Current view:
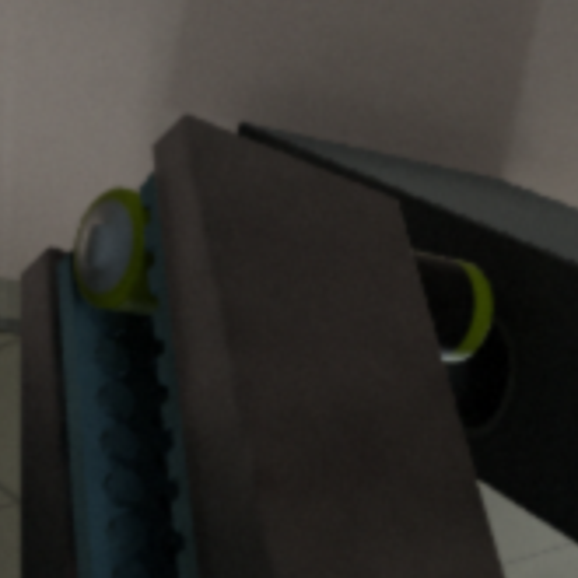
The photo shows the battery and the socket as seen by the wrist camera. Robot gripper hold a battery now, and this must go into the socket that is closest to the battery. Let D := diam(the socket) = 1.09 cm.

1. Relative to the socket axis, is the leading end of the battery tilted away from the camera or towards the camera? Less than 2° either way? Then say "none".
away
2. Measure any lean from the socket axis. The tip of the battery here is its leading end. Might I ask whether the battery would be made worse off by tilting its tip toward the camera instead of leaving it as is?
No
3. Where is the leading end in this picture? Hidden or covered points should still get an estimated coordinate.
(459,312)
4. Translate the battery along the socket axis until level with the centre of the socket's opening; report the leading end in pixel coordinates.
(485,316)
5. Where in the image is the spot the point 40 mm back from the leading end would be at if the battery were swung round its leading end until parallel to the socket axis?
(92,252)
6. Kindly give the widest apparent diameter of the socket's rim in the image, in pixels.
107 px
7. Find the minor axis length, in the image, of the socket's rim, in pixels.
62 px
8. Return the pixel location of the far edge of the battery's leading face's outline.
(423,307)
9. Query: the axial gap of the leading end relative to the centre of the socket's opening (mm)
3.3 mm
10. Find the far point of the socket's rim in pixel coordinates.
(446,369)
